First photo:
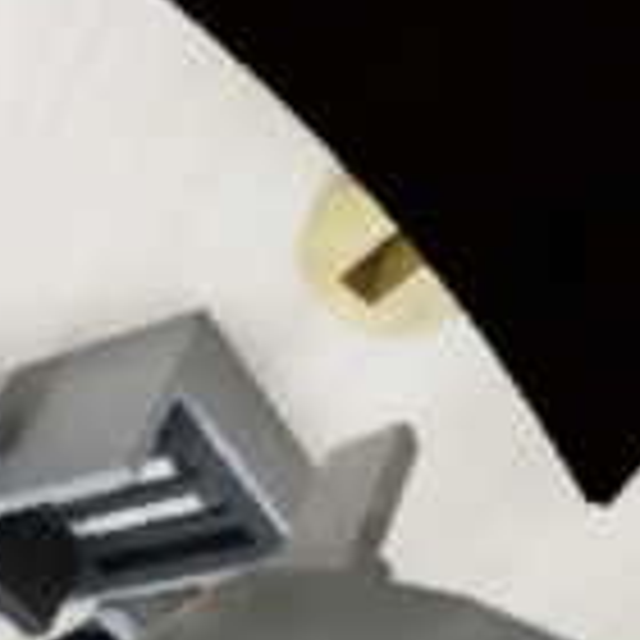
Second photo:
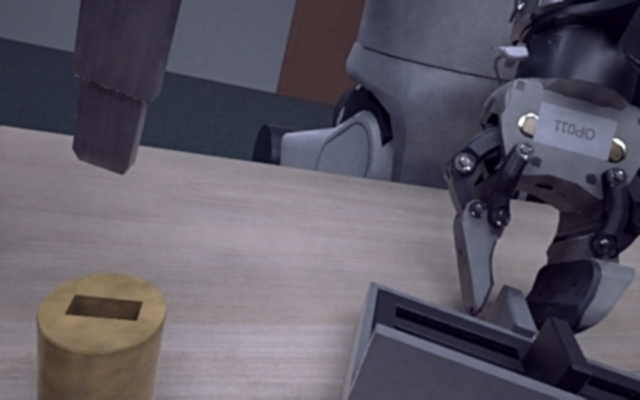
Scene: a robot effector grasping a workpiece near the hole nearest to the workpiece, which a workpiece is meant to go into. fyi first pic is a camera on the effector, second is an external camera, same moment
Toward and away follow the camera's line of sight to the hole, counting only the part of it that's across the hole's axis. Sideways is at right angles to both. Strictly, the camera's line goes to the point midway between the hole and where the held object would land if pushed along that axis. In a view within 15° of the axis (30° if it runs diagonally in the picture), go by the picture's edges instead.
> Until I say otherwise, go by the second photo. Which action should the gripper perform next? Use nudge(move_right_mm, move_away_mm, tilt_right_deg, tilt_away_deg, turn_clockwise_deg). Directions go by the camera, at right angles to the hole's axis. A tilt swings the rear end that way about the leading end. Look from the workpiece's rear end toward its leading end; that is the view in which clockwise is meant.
nudge(2.6, -2.4, -5, 9, -8)
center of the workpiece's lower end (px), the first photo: [380, 433]
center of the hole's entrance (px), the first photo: [388, 264]
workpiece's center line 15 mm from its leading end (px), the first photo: [338, 528]
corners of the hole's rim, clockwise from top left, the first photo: [337, 279], [408, 218], [443, 250], [371, 307]
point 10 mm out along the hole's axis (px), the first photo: [381, 302]
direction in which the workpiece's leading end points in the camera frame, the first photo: [0.31, -0.59, 0.75]
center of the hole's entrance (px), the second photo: [105, 307]
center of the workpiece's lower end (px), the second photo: [102, 166]
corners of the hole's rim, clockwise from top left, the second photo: [74, 294], [143, 301], [137, 321], [64, 314]
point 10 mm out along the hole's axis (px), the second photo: [107, 275]
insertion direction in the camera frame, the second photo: [-0.26, 0.88, 0.41]
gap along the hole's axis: 37.9 mm
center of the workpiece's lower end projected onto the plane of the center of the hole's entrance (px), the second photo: [94, 302]
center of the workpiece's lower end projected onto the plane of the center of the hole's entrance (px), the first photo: [410, 260]
